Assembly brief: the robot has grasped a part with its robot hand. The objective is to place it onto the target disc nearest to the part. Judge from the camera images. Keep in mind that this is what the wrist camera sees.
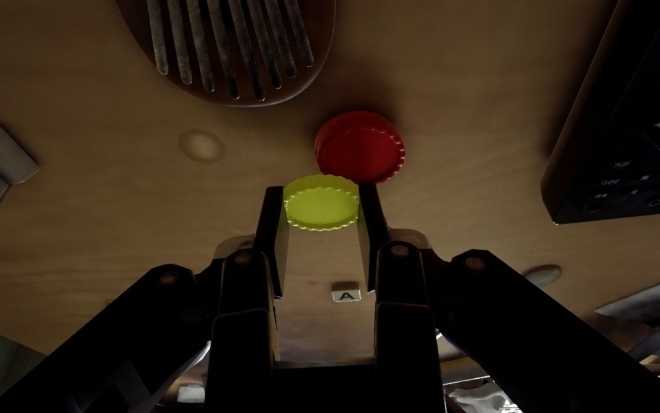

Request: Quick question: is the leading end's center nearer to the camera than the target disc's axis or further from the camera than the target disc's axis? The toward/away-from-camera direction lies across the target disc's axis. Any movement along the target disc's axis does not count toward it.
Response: Further

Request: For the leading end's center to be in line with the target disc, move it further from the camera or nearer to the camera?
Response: Nearer

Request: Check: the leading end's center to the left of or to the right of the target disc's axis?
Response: Left

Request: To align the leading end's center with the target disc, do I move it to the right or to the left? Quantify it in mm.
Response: 15 mm right

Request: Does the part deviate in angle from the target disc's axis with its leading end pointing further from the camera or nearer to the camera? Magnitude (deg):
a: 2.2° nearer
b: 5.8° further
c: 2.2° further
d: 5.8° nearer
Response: d

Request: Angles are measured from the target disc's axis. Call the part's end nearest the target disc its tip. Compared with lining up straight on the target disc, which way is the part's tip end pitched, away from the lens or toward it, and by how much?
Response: Toward the lens, 5.8°

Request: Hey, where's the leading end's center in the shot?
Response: (321, 198)

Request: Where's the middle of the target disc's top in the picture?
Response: (361, 160)

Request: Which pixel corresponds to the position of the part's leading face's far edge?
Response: (324, 218)

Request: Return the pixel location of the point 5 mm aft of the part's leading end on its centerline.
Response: (322, 209)

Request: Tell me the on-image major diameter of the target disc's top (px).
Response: 89

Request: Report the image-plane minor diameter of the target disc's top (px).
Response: 62

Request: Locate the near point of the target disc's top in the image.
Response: (361, 125)

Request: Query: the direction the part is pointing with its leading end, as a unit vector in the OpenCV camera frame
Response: [-0.04, -0.85, 0.52]

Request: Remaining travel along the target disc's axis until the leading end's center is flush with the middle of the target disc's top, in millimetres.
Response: 5 mm

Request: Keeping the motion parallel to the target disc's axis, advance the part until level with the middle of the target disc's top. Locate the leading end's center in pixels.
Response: (321, 188)
